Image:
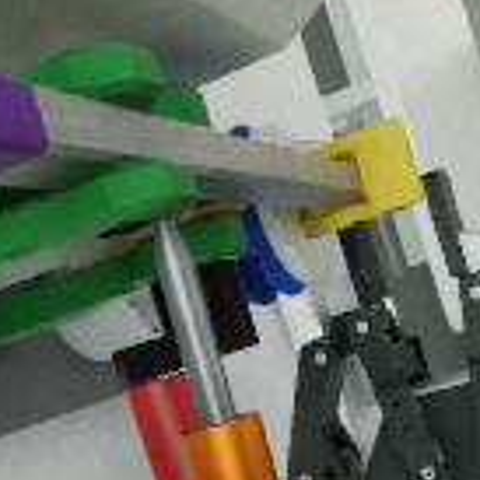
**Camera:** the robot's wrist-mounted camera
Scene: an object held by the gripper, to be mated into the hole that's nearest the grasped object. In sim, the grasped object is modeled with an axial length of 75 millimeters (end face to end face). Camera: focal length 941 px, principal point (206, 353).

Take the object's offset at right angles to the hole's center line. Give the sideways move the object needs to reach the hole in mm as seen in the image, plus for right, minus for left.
-6 mm
